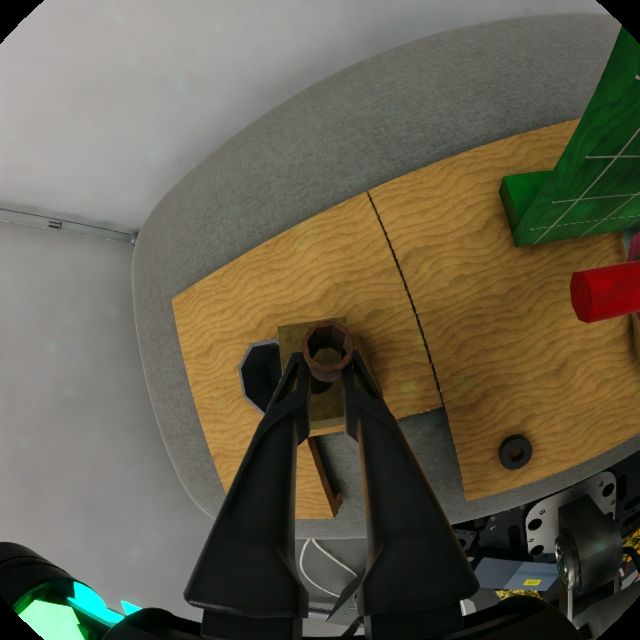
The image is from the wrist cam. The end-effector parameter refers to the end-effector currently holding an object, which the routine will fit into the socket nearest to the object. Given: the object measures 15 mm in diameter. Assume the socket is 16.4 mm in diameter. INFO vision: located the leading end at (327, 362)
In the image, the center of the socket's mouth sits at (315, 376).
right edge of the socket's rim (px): (334, 376)
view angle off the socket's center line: 18.6°
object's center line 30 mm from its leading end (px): (328, 345)
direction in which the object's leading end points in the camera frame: [0.02, 0.31, 0.95]

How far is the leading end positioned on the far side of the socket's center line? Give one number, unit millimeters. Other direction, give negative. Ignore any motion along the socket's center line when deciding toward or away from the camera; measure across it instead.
-1.6
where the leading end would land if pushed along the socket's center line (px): (327, 379)
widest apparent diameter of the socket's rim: 36 px
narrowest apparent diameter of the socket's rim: 34 px

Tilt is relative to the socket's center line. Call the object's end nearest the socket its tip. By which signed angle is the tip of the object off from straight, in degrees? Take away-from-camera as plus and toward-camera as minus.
+11.7°
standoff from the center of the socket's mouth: 21.1 mm
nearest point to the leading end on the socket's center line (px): (314, 359)
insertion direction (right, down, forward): [0.01, 0.50, 0.87]

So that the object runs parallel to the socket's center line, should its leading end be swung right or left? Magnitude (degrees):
left, 0.7°
